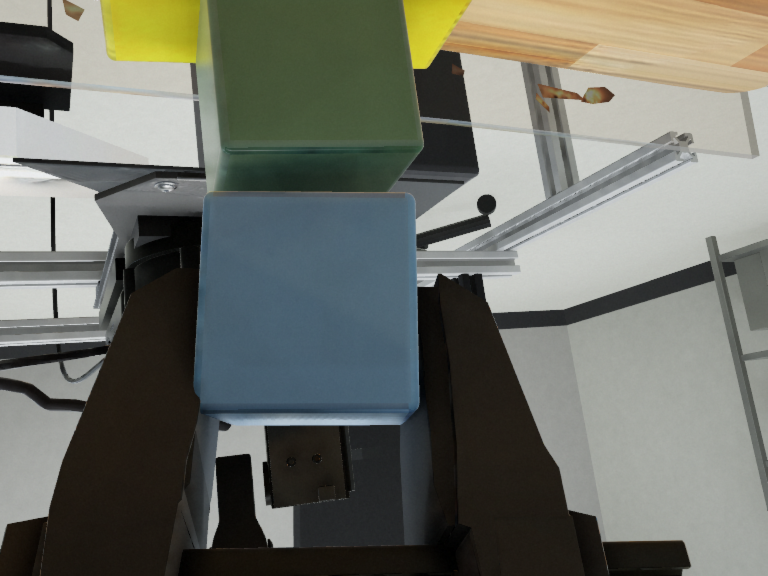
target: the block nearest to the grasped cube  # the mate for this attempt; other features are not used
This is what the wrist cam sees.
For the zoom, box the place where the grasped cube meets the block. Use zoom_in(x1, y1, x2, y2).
zoom_in(130, 60, 560, 490)
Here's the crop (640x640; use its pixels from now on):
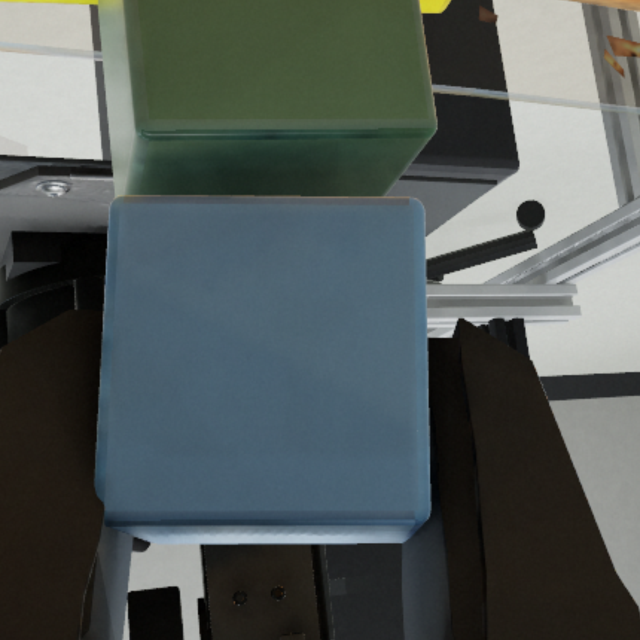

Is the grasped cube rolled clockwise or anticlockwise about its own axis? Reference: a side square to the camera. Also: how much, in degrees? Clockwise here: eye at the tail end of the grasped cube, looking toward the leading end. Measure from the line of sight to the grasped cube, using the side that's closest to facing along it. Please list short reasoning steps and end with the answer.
Across its leading end, its midline runs from (134, 241) to (415, 243)
Square to the camera, that would run from (133, 239) to (414, 246)
So it's rolled about 4° anticlockwise
Answer: 4° anticlockwise

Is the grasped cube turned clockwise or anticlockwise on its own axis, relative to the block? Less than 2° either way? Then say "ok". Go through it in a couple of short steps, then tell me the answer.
Across its leading end, its midline runs from (134, 241) to (415, 243)
Matched to the block, that would run from (132, 230) to (409, 254)
So it's rolled about 14° anticlockwise
Answer: anticlockwise

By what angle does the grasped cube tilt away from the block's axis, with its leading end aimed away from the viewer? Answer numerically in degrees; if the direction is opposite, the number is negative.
1

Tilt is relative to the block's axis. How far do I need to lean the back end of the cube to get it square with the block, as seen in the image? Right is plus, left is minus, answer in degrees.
7°

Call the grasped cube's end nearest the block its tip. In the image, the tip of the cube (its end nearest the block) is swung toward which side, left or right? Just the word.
right

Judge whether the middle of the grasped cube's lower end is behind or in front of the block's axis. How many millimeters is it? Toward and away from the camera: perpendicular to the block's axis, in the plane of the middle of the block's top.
0.1 mm in front

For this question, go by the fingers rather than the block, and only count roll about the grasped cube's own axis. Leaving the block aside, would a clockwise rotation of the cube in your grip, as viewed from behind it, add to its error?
No

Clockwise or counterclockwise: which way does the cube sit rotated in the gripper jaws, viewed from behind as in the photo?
Counterclockwise

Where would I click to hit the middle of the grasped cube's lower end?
(275, 242)

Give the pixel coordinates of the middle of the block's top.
(267, 190)

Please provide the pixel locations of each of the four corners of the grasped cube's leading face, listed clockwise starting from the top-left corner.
(106, 190), (426, 193), (407, 283), (157, 281)

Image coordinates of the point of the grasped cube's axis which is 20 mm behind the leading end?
(272, 433)

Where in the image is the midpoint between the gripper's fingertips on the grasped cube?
(273, 389)

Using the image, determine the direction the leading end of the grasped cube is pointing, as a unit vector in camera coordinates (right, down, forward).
[0.00, -0.97, 0.24]

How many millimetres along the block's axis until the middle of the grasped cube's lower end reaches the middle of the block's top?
5.8 mm

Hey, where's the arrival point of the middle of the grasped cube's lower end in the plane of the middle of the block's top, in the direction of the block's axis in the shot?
(269, 190)

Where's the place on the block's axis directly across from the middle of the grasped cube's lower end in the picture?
(273, 243)
